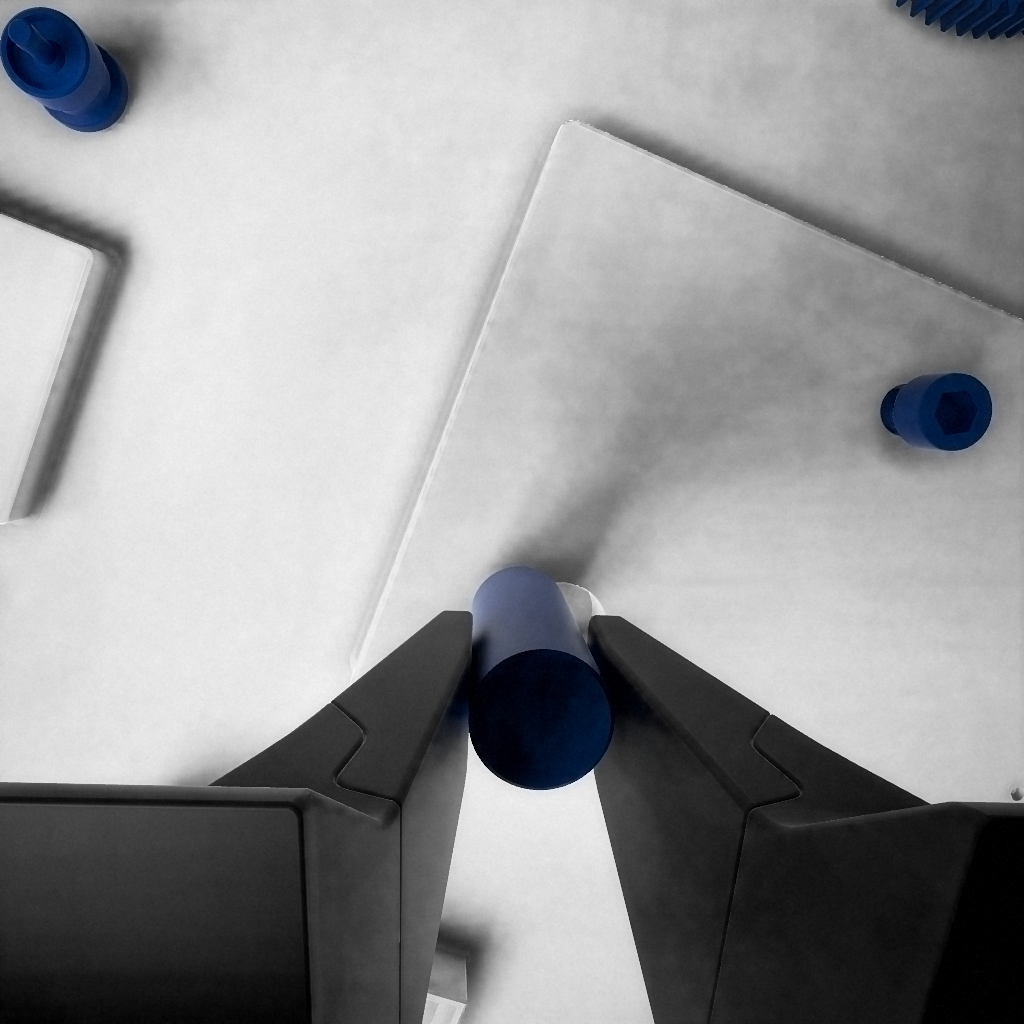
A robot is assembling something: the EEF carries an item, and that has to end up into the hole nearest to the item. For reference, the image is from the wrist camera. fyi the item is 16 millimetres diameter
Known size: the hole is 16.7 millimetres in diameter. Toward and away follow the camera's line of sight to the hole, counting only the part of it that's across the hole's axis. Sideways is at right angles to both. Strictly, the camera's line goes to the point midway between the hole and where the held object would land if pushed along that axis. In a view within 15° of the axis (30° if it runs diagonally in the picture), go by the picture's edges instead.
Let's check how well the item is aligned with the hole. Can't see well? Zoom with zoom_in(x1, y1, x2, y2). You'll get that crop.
zoom_in(350, 390, 700, 740)
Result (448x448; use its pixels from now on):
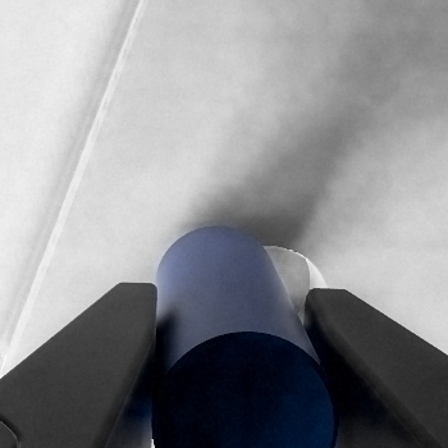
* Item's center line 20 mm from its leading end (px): (225, 328)
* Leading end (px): (216, 285)
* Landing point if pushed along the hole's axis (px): (211, 273)
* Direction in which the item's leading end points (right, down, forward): [-0.04, -0.12, 0.99]
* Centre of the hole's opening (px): (268, 306)
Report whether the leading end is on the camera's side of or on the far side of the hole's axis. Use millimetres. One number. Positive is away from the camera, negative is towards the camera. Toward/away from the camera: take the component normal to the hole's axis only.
-8
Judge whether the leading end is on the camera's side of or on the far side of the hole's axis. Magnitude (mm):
Camera's side, 8 mm
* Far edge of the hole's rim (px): (291, 359)
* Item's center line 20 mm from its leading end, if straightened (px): (232, 330)
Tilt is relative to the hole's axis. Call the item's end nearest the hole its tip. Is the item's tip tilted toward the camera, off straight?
No.
